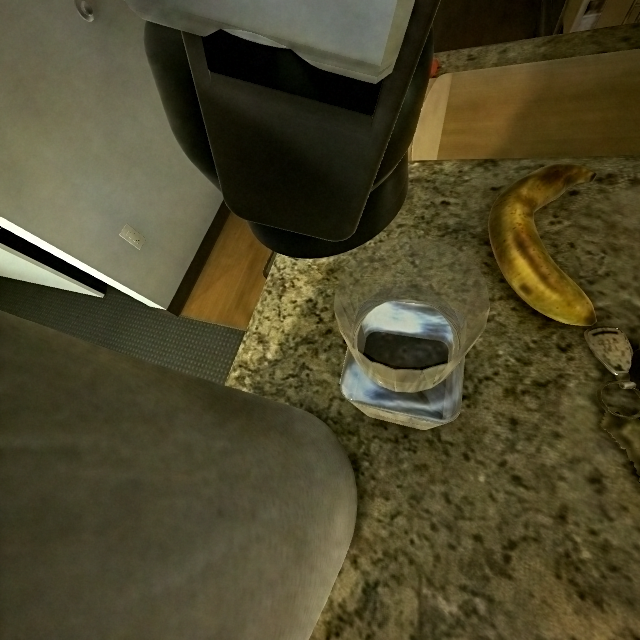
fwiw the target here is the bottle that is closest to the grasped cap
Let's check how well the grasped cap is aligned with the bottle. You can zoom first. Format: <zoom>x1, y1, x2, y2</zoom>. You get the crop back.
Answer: <zoom>190, 110, 570, 490</zoom>
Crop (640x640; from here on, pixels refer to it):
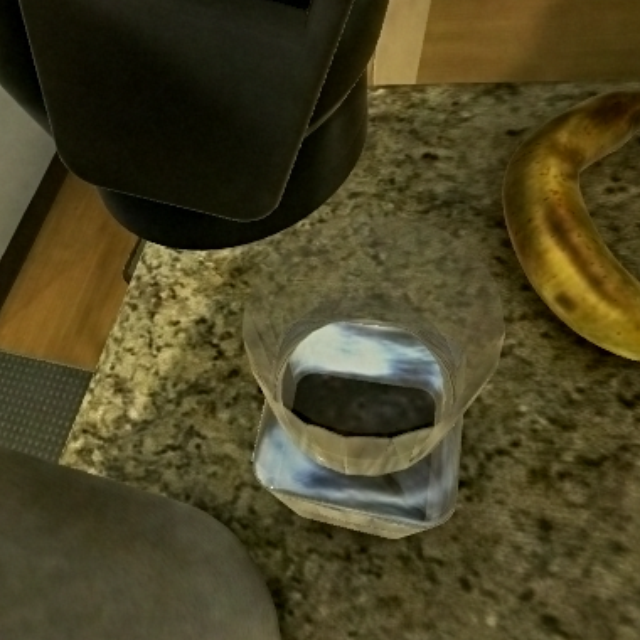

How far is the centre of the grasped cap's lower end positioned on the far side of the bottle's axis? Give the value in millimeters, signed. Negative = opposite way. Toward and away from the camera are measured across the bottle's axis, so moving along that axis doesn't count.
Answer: 28.9

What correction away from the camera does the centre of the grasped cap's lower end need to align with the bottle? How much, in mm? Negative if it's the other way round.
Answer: -28.9

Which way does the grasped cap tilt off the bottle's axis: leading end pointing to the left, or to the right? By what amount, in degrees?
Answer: left, 1°

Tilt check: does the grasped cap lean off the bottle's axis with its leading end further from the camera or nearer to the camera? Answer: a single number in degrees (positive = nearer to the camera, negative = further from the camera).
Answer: -1

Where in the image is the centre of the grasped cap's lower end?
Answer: (223, 135)

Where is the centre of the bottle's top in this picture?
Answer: (363, 312)

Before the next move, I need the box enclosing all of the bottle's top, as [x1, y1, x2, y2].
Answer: [244, 213, 503, 433]

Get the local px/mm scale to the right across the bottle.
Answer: 6.0

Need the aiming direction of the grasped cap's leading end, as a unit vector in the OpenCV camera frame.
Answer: [0.23, 0.38, 0.90]

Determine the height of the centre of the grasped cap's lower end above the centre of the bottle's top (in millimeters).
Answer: 18.7 mm

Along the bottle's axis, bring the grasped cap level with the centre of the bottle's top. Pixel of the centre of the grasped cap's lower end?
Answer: (245, 208)
